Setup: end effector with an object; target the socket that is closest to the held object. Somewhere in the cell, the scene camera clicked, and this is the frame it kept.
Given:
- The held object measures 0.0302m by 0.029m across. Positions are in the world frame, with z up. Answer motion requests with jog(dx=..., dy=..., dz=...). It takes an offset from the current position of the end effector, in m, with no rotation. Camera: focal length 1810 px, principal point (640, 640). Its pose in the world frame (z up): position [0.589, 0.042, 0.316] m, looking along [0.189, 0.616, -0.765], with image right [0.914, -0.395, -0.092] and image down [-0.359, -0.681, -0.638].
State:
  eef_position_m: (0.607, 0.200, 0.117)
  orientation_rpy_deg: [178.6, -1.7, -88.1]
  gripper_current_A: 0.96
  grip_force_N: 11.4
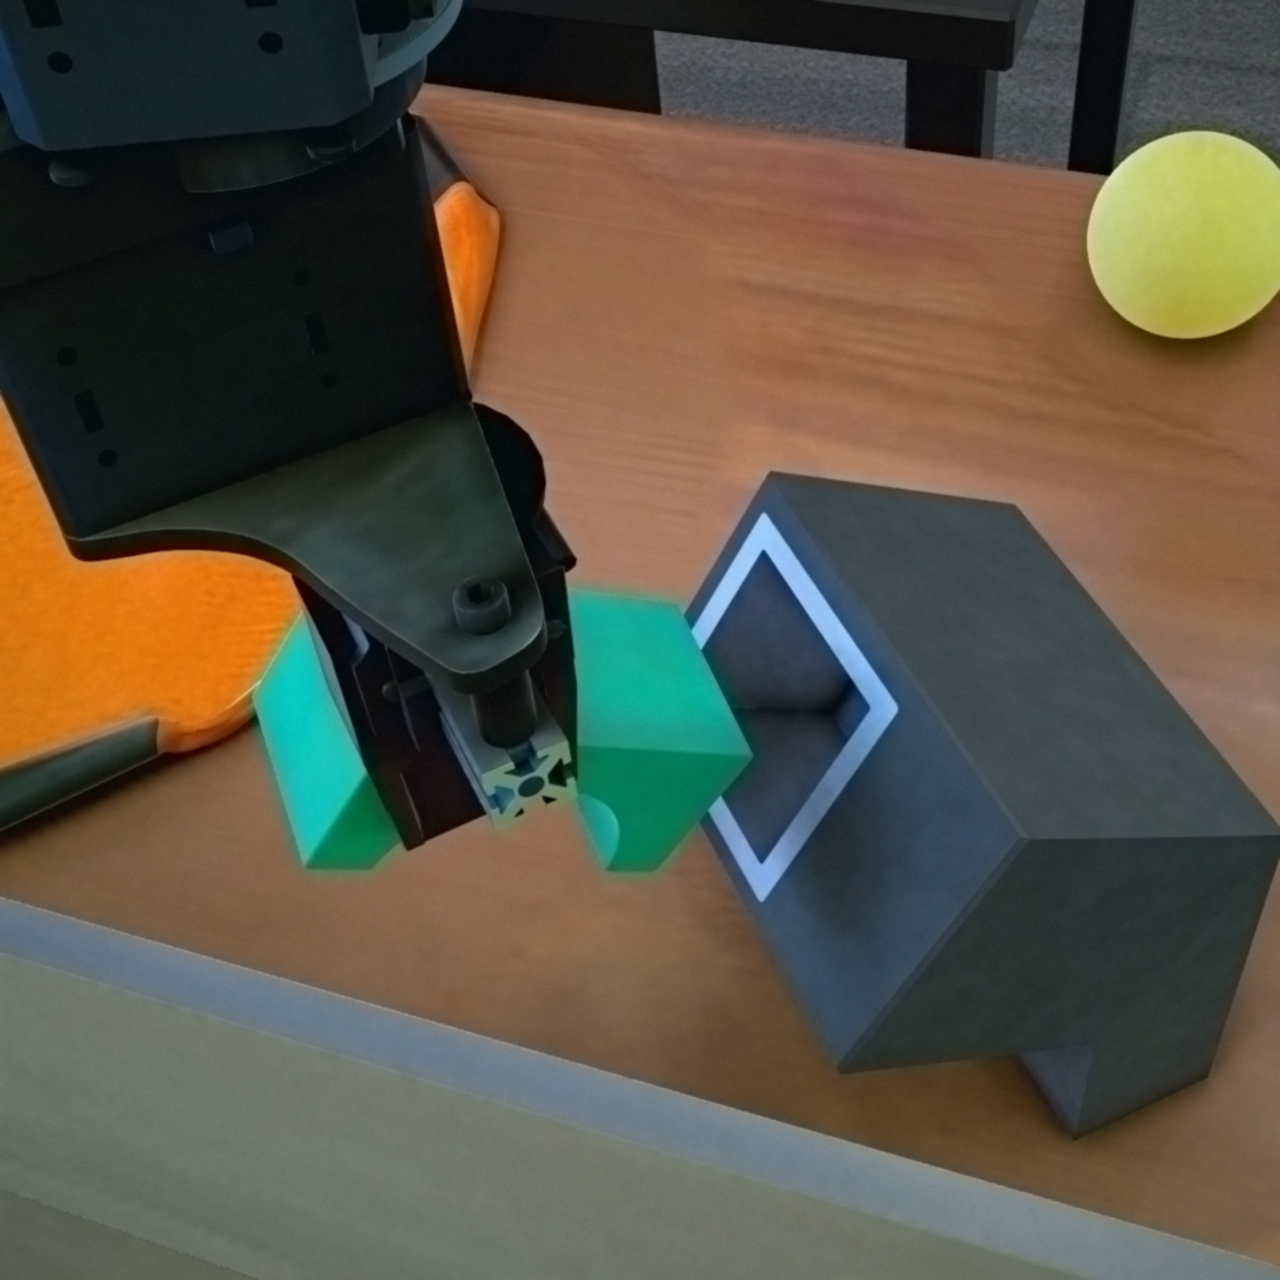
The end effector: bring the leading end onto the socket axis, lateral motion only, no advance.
jog(dx=0.003, dy=0.001, dz=0.005)
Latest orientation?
[178.6, -1.7, -88.1]
